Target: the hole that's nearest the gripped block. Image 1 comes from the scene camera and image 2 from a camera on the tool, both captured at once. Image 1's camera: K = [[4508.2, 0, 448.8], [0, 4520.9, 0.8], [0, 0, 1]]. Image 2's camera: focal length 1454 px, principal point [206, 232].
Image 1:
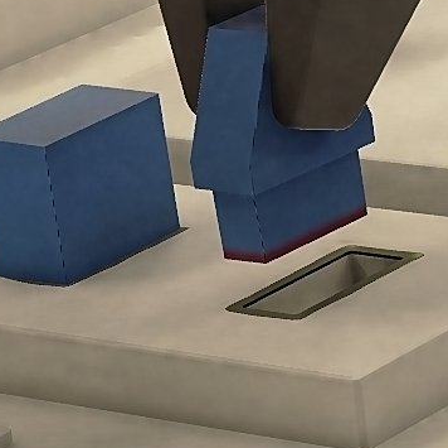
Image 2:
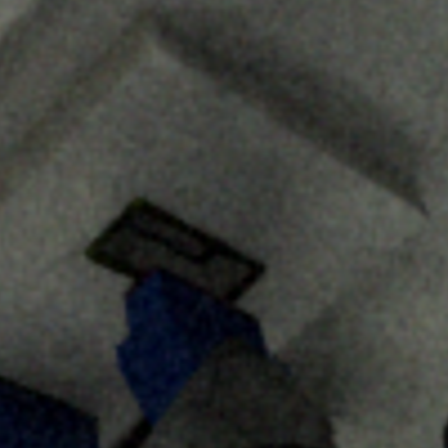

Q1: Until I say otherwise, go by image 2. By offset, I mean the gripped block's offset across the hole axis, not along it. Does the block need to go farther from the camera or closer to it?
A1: Closer to the camera, by 2.6 mm.

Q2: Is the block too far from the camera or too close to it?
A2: Too far from the camera, by 2.6 mm.

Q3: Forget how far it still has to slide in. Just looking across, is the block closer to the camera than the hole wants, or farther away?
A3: farther away
